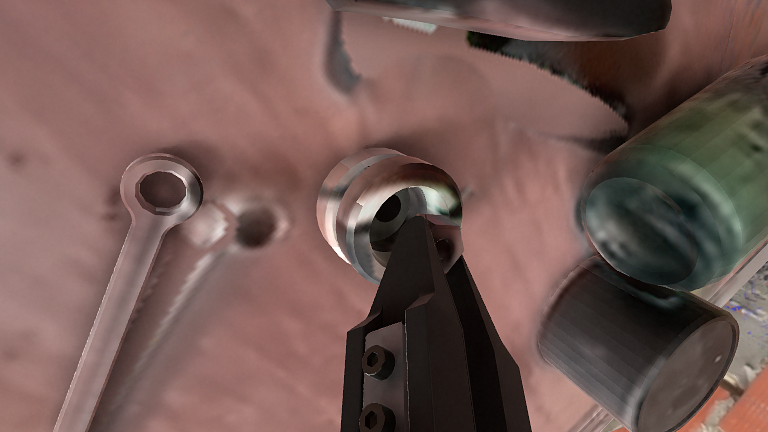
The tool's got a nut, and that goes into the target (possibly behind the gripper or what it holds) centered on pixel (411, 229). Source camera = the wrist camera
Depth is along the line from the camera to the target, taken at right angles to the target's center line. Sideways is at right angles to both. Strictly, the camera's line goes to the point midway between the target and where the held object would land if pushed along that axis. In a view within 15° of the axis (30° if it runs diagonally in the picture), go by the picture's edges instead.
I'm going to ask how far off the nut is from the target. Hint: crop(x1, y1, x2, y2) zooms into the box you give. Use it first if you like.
crop(350, 140, 530, 320)
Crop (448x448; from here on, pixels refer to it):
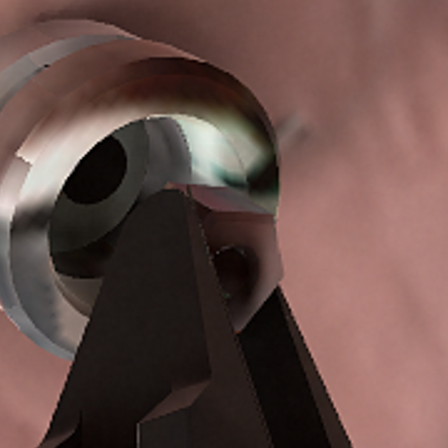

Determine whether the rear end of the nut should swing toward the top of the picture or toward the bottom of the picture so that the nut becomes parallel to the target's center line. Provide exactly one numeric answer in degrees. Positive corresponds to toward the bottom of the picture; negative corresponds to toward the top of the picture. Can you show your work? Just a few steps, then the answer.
Leading end at (179, 240)
10 mm back along its center line: (230, 277)
If it were straight, that would be at (228, 278)
The difference has a component of 1.7 px toward the top of the picture
At about 9.65 px/mm, that's 1.7 / 9.65 = 0.2 mm
Its rear end leans asin(0.2 / 10) = 1° that way, so its leading end points toward the bottom of the picture
Answer: +1

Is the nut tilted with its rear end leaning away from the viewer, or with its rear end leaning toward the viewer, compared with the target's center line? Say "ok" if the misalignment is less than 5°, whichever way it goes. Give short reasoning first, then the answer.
Leading end at (179, 240)
10 mm back along its center line: (230, 277)
If it were straight, that would be at (228, 278)
The difference has a component of 0.4 px away from the viewer
At about 7.13 px/mm, that's 0.4 / 7.13 = 0.1 mm
Its rear end leans asin(0.1 / 10) = 1° that way, so its leading end points toward the viewer
Answer: ok

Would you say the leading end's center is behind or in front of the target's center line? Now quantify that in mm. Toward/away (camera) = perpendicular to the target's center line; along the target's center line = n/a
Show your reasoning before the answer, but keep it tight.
Leading end at (179, 240), target at (151, 223)
Gap along the axis ≈ 3.3 mm
Pushed straight in, it lands at (164, 229)
Its miss has a component of 13.4 px away from the viewer
Scale that way ≈ 6.91 px/mm
Offset = 13.4 / 6.91 = 1.9 mm
Answer: 1.9 mm behind

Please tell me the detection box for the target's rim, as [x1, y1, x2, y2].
[49, 116, 245, 323]

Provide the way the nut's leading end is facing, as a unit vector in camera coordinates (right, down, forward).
[-0.45, -0.34, 0.83]

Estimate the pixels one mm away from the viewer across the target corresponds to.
7.0

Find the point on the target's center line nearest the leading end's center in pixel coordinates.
(166, 235)
